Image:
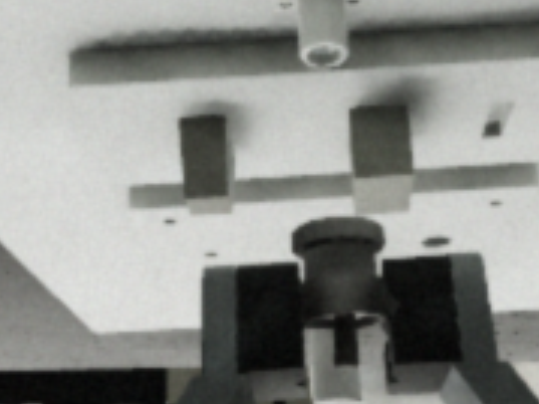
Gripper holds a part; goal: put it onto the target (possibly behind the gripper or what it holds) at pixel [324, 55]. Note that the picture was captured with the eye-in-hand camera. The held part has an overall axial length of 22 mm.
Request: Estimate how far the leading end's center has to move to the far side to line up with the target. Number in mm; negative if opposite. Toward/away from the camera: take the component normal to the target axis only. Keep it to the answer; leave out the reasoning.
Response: 0

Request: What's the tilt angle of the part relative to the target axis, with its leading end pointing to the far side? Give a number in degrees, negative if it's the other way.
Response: -2

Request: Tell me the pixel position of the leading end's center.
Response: [337, 230]

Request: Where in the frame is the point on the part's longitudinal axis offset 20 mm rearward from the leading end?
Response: [345, 355]

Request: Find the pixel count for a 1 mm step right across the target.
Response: 5.9

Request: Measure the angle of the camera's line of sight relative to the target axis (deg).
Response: 59°

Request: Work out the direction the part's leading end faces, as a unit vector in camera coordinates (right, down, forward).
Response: [-0.05, -0.96, 0.29]

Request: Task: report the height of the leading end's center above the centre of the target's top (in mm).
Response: 32 mm

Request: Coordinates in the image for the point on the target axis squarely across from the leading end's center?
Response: [336, 231]

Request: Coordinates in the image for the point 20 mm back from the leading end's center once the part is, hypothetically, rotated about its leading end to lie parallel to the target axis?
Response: [345, 354]

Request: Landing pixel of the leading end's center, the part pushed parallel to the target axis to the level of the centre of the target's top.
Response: [325, 55]
